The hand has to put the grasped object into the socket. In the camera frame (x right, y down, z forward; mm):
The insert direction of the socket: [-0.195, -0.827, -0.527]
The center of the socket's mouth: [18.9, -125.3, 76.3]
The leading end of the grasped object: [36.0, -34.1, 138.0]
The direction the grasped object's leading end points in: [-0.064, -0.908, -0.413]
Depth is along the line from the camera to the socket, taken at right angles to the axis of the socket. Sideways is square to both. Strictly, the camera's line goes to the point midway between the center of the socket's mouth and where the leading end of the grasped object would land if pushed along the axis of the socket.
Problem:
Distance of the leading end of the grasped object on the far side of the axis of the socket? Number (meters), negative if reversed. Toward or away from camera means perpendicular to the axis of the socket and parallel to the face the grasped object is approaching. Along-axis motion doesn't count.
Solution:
0.0020
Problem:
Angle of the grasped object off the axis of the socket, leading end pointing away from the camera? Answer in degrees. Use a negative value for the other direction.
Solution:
9
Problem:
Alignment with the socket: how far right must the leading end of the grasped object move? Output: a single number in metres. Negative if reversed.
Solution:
0.0052
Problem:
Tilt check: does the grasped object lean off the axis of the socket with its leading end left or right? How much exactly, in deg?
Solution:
Right, 6°
